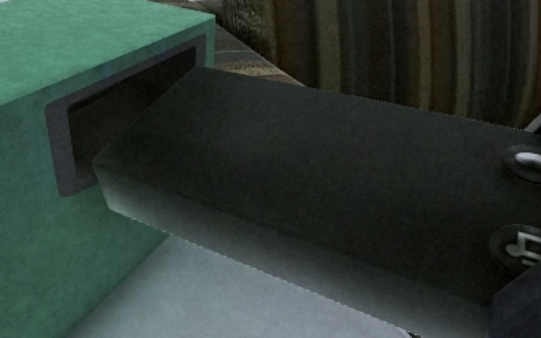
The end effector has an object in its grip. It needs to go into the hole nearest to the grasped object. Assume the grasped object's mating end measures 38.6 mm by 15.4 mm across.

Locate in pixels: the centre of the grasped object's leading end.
(154, 133)
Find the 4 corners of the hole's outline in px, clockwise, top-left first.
(66, 106), (196, 45), (194, 111), (78, 189)
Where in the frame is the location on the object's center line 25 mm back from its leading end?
(254, 164)
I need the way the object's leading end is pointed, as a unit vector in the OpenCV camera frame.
[-0.86, -0.26, 0.43]
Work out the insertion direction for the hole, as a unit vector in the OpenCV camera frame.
[-0.86, -0.31, 0.41]
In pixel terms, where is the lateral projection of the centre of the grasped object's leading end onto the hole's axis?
(147, 110)
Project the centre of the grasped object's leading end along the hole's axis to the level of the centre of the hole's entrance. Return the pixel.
(150, 132)
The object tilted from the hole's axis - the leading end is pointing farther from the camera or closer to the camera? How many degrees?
1° farther
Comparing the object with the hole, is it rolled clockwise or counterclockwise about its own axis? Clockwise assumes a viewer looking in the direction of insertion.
counterclockwise
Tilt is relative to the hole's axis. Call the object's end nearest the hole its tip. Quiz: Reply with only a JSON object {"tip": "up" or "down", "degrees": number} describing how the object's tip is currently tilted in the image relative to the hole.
{"tip": "down", "degrees": 3}
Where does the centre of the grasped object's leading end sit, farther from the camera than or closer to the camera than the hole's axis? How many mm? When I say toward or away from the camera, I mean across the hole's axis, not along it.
5.7 mm farther
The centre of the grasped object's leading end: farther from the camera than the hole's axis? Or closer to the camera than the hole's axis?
farther
